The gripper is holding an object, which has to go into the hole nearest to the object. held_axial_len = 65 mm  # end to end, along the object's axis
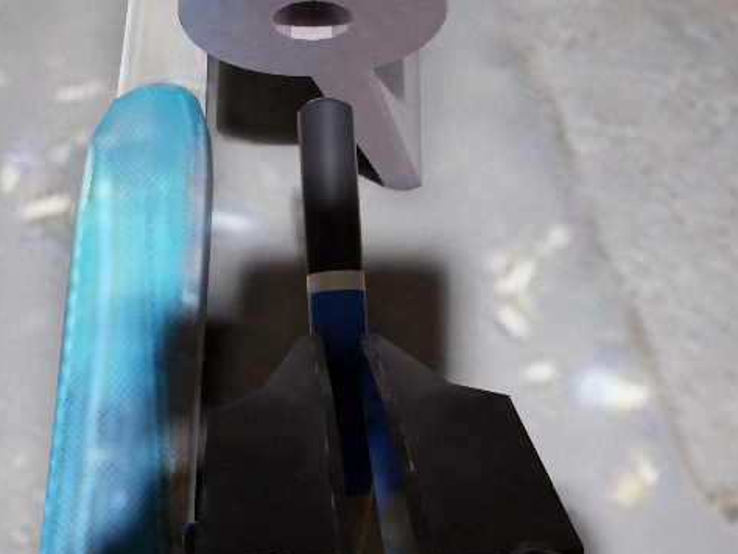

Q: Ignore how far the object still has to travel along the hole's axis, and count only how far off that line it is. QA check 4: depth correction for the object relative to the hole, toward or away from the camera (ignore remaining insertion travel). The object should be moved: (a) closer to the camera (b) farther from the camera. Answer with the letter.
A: a
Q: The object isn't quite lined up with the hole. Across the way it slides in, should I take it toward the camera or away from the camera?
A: toward
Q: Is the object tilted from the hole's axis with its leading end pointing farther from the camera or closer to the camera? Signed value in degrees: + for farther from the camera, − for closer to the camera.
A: -4
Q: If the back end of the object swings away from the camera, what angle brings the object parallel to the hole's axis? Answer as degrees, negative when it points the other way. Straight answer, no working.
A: -4
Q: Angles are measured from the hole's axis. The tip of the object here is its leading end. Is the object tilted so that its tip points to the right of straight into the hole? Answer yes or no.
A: no
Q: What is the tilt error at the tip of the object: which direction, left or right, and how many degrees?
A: Left, 3°
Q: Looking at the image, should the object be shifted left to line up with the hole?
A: Yes
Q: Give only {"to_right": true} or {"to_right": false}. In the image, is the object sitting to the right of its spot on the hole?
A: {"to_right": true}
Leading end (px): [324, 100]
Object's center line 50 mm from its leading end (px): [347, 475]
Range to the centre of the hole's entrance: 14.1 cm
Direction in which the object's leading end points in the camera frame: [-0.06, -1.00, 0.05]
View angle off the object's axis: 72°
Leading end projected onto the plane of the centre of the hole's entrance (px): [324, 26]
